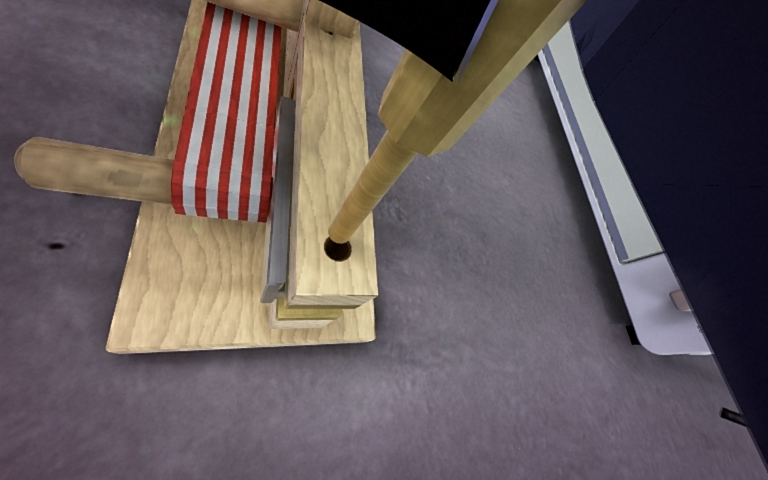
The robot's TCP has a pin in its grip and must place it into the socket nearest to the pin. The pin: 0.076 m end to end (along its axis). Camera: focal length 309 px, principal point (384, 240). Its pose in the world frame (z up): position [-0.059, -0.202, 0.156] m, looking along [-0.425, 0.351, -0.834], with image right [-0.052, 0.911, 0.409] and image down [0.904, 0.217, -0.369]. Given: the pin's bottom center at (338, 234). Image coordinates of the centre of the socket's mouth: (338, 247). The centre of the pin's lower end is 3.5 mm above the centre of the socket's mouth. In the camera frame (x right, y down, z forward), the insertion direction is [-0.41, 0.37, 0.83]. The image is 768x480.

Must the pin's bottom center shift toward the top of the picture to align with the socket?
no
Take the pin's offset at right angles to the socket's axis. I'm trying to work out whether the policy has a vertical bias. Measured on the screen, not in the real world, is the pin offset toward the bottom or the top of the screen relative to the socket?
Top
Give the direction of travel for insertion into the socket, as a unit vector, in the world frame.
[0.00, 0.00, -1.00]
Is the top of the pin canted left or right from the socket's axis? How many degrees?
left, 1°
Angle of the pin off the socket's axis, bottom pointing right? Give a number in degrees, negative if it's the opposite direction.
+1
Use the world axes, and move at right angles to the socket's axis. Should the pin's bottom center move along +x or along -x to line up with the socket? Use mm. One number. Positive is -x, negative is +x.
-2.1
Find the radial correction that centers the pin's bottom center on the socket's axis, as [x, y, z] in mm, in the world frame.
[2.1, 1.3, 0.0]
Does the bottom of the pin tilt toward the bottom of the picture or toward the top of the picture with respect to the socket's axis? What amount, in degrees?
0°
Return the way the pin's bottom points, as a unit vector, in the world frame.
[-0.01, 0.02, -1.00]
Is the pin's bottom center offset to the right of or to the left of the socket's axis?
left
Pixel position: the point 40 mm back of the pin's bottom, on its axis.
(407, 134)
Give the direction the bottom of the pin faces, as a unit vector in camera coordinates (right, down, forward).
[-0.39, 0.37, 0.84]
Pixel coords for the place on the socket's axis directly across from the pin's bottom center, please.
(342, 243)
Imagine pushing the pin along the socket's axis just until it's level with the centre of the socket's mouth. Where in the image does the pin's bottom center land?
(334, 239)
